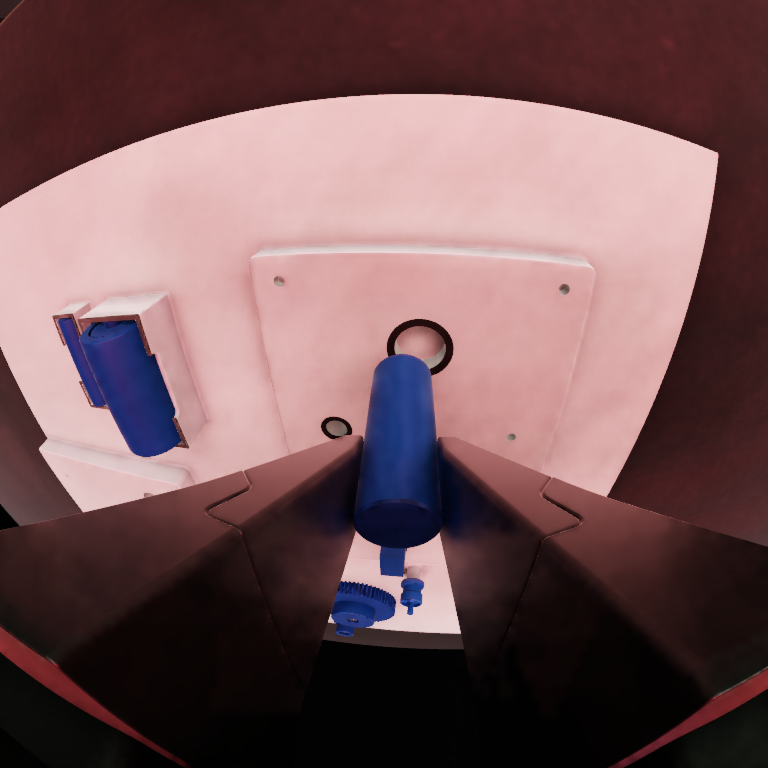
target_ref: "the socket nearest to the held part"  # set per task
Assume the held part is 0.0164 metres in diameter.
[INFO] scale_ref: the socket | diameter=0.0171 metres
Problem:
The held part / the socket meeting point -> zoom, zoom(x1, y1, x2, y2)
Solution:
zoom(200, 240, 520, 560)
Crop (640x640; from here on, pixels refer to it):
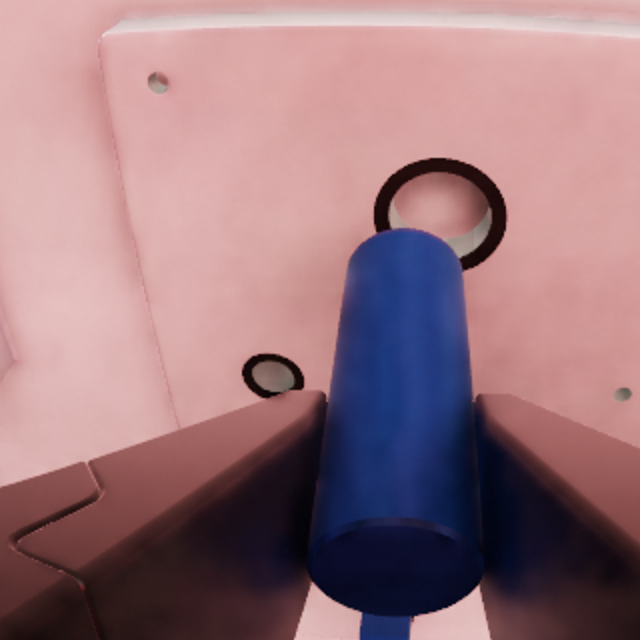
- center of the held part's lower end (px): (404, 276)
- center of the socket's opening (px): (439, 218)
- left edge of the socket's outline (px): (388, 213)
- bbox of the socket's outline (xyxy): [388, 172, 491, 262]
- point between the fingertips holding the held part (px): (411, 421)
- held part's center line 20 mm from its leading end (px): (401, 370)
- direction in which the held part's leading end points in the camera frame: [0.05, -0.57, 0.82]
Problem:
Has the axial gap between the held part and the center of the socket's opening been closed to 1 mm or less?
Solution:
no
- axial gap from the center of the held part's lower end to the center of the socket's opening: 21.6 mm
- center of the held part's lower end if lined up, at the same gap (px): (434, 293)
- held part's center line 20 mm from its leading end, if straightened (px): (391, 370)
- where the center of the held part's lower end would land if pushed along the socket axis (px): (414, 203)
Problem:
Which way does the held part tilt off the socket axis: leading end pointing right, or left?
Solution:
left
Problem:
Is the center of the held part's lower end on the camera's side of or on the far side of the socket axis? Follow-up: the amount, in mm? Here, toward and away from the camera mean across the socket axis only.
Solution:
2.3 mm to the camera's side
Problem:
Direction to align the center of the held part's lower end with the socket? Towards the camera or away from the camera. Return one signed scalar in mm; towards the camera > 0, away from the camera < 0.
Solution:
-2.3
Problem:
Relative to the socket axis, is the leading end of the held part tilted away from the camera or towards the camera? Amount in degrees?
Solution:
0°
